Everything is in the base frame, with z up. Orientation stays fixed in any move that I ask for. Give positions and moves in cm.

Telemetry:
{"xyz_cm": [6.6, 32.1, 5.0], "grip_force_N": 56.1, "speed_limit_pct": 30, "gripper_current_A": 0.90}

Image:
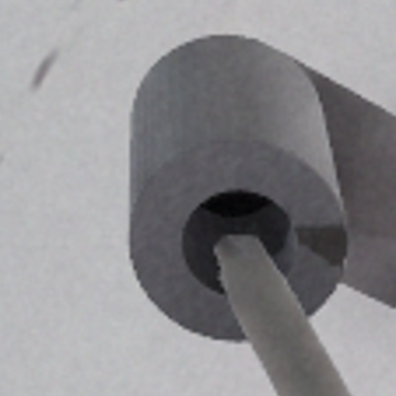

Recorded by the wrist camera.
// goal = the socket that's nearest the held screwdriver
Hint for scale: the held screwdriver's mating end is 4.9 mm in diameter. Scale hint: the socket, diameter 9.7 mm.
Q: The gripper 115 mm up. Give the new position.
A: [6.6, 32.1, 16.5]
